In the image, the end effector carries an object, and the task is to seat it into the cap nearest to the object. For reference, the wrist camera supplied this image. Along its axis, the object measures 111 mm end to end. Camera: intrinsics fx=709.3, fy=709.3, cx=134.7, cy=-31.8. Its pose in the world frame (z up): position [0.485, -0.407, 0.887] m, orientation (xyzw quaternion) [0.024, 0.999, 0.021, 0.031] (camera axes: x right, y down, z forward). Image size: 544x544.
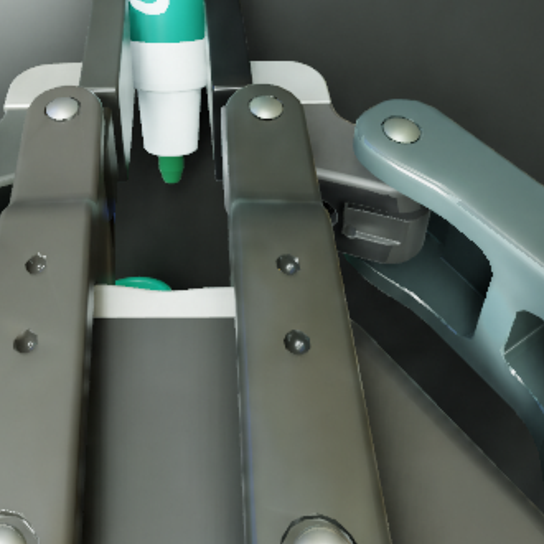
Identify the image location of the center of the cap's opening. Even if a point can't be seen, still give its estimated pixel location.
(134, 294)
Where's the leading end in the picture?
(172, 181)
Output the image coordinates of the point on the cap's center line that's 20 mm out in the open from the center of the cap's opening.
(129, 201)
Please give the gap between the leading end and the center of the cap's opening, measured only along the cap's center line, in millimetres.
24.9 mm
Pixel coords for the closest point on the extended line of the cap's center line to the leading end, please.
(128, 179)
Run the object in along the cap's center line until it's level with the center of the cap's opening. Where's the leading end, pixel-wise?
(177, 298)
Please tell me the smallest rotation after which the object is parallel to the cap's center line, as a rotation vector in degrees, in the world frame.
[1, 0, 1]
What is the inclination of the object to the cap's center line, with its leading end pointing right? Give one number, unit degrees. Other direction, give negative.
-1
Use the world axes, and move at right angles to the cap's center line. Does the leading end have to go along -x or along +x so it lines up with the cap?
+x
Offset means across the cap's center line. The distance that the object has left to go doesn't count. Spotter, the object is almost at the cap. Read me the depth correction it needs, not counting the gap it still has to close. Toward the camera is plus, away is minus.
-2.6 mm
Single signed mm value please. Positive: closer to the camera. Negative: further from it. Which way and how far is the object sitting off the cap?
2.6
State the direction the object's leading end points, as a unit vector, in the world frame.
[0.02, 1.00, -0.02]
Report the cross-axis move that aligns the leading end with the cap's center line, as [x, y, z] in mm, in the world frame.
[9.2, 0.0, -2.1]
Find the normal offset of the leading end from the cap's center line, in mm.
9.4 mm
